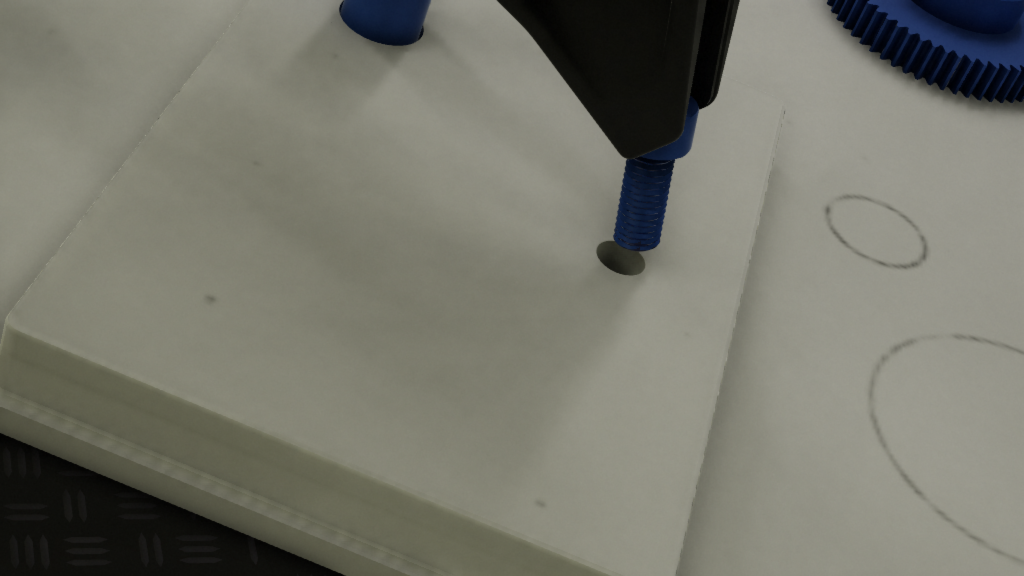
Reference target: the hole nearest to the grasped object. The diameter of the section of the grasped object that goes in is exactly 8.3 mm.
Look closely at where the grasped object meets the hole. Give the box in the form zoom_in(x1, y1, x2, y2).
zoom_in(550, 140, 720, 310)
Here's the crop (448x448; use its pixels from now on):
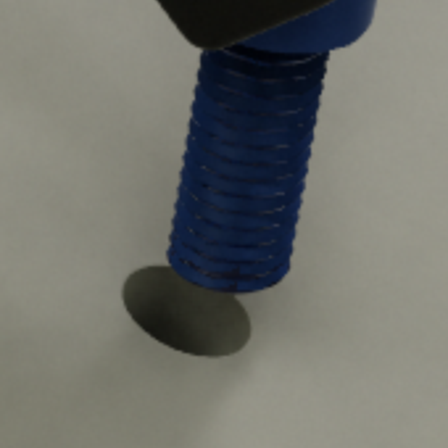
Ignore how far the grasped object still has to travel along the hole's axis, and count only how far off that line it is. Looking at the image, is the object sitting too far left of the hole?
No
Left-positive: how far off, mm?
-1.1 mm
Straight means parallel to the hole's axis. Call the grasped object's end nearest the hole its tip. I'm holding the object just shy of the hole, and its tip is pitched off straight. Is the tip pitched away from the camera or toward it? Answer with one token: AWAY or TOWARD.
TOWARD
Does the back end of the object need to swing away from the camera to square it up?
No
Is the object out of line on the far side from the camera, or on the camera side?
On the far side from the camera, 1.4 mm.
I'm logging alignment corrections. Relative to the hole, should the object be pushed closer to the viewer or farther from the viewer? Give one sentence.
It should be pushed closer to the viewer.
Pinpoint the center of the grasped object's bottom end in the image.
(227, 262)
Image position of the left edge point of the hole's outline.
(126, 281)
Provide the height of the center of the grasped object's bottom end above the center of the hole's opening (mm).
3.9
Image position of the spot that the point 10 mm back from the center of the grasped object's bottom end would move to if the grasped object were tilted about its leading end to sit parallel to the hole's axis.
(280, 148)
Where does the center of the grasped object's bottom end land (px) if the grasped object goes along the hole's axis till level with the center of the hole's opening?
(207, 305)
